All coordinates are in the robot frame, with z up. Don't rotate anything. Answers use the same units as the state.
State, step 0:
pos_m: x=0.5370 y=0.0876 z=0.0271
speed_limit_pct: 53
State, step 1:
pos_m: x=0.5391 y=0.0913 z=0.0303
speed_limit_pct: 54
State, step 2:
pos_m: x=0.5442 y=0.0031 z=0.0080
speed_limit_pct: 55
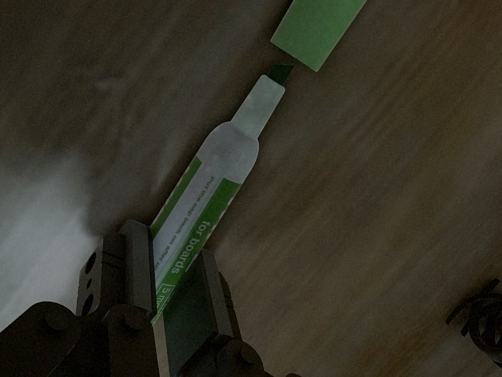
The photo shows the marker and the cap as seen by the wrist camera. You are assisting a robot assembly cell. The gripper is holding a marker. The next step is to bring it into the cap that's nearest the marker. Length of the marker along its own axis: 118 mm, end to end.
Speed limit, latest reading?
55%
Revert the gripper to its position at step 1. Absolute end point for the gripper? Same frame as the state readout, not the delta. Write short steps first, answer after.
Now at x=0.5442 y=0.0031 z=0.0080
Move by x=-0.0051 y=0.0882 z=0.0223
x: 0.5442 - 0.0051 = 0.5391
y: 0.0031 + 0.0882 = 0.0913
z: 0.0080 + 0.0223 = 0.0303
=> x=0.5391 y=0.0913 z=0.0303
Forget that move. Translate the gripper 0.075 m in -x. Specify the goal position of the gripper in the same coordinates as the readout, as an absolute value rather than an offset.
x=0.4692 y=0.0031 z=0.0080
